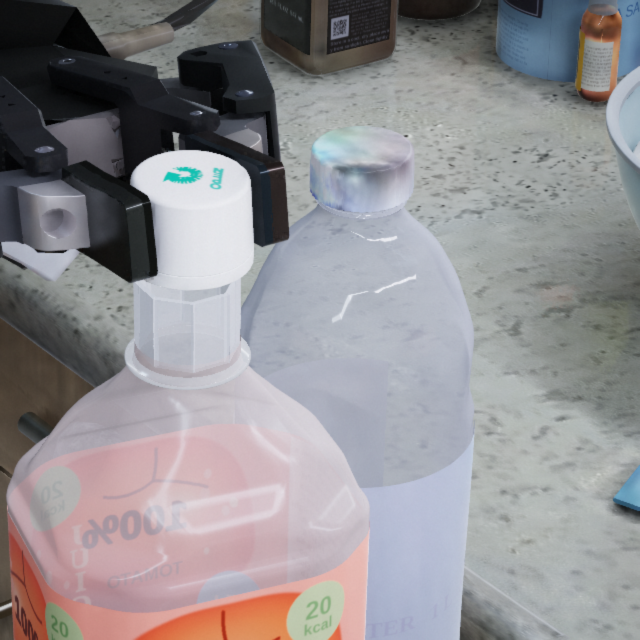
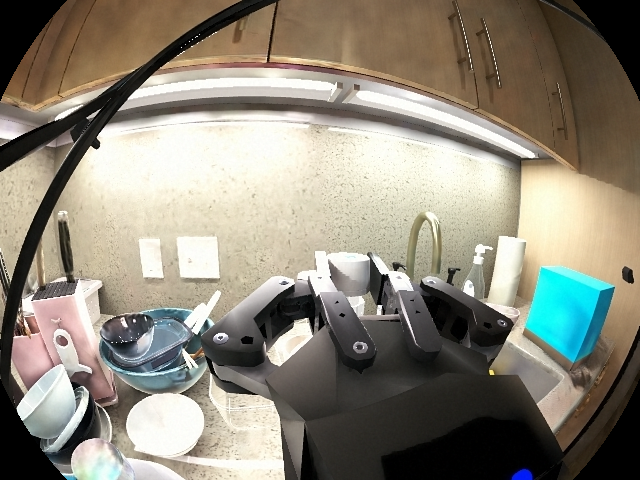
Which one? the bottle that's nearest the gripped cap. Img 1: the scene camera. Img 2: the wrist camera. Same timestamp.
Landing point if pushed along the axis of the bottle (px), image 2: (345, 298)
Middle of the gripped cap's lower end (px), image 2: (346, 289)
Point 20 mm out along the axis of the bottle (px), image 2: (347, 272)

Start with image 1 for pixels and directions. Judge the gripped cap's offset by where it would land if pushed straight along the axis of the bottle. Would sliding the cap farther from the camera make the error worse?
No
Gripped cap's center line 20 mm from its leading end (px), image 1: (190, 188)
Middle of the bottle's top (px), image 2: (345, 299)
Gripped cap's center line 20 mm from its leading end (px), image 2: (347, 260)

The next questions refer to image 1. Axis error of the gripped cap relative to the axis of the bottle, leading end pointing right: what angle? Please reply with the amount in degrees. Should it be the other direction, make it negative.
-1
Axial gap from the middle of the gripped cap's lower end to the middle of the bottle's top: 7 mm
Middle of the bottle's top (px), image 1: (187, 278)

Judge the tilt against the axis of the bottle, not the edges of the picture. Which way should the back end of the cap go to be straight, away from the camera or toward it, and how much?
Away from the camera, 2 degrees.

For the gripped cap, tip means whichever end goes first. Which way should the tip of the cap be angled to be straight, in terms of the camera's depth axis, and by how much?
Toward the camera, 2°
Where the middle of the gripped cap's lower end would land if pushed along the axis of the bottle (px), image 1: (189, 281)
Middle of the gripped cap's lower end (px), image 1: (189, 257)

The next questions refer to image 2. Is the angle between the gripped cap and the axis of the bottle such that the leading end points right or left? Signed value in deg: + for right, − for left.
1
